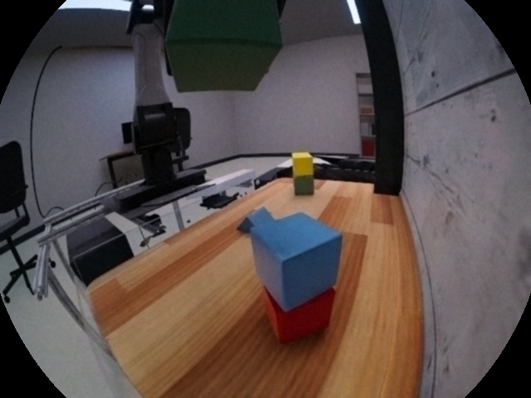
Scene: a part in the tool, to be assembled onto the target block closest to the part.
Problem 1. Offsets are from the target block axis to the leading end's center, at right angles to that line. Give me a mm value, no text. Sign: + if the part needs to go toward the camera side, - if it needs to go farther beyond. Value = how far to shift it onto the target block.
-12.6
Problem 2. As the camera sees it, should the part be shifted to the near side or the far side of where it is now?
the far side
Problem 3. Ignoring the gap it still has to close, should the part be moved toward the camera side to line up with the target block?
No
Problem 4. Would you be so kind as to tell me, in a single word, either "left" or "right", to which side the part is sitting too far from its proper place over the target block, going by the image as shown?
left
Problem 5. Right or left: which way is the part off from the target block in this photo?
It's off to the left.
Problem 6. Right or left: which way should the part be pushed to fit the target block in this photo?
It should be pushed to the right.
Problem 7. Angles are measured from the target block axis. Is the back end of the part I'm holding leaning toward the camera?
No.
